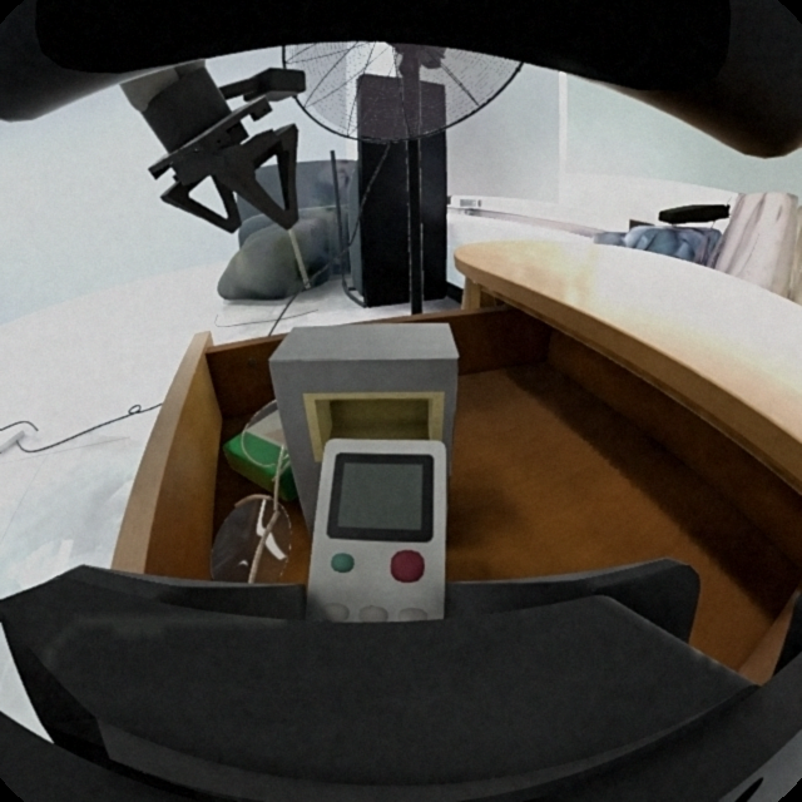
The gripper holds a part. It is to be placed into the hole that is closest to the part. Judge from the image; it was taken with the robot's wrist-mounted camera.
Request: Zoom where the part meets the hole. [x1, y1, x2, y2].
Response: [160, 250, 560, 650]
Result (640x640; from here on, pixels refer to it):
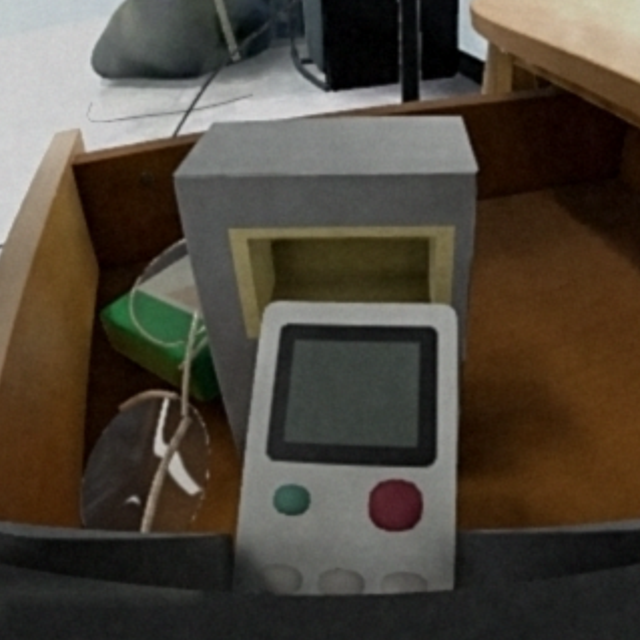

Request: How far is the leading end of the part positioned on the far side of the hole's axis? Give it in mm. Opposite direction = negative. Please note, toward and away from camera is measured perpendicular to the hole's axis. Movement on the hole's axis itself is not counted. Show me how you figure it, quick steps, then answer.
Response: Leading end at (364, 326), hole at (343, 286)
Gap along the axis ≈ 14.5 mm
Pushed straight in, it lands at (366, 289)
Its miss has a component of 0.7 px farther from the camera
Scale that way ≈ 3.36 px/mm
Offset = 0.7 / 3.36 = 0.2 mm
Answer: 0.2

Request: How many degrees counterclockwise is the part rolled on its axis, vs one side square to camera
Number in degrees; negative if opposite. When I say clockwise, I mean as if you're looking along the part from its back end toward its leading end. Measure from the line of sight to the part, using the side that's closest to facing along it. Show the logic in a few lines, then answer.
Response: Across its leading end, its midline runs from (278, 324) to (452, 327)
Square to the camera, that would run from (277, 320) to (451, 331)
So it's rolled about 6° counterclockwise
Answer: 6

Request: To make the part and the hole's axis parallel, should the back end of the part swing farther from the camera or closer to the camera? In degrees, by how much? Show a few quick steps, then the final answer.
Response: If it were straight, the part would be seen about 39° from end-on
It's seen about 66° from end-on
Its back end leans 66 - 39 = 27° farther from the camera, so its leading end points closer to the camera
Answer: 27° closer

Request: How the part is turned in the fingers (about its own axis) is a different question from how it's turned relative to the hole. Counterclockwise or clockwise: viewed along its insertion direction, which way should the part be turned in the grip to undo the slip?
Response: It should be turned clockwise in the grip.

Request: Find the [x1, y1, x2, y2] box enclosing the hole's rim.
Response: [246, 236, 436, 330]

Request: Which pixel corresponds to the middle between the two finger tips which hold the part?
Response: (342, 566)

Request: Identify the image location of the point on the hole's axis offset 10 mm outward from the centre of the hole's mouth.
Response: (340, 311)

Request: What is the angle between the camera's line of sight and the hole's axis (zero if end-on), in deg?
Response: 35

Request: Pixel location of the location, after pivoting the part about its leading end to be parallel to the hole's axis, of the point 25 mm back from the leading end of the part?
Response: (359, 408)
